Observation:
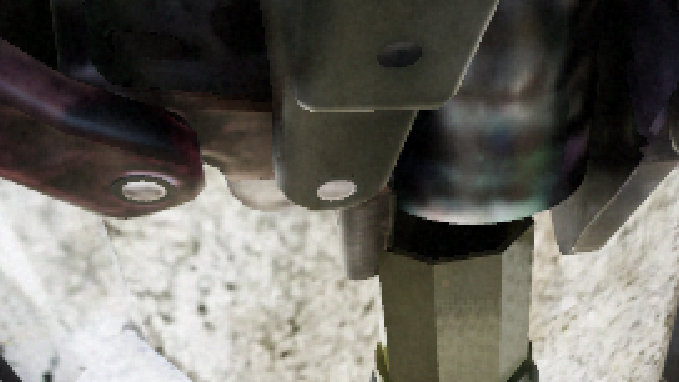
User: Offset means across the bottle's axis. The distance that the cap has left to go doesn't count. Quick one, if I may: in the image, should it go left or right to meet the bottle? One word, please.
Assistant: left

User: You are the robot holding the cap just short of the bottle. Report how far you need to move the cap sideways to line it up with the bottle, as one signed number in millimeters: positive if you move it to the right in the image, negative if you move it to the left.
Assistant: -4.3 mm

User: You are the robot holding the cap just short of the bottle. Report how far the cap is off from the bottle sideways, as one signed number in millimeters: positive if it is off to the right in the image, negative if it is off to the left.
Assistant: +4.3 mm

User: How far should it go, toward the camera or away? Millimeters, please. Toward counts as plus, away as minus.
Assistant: +1.8 mm

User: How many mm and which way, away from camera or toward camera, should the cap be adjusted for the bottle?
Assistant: 1.8 mm toward the camera.

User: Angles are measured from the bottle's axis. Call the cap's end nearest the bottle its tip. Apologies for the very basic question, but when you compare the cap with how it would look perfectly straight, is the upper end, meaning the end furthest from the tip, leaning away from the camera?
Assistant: No

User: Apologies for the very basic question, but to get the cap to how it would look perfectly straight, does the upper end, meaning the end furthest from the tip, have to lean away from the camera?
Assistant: Yes
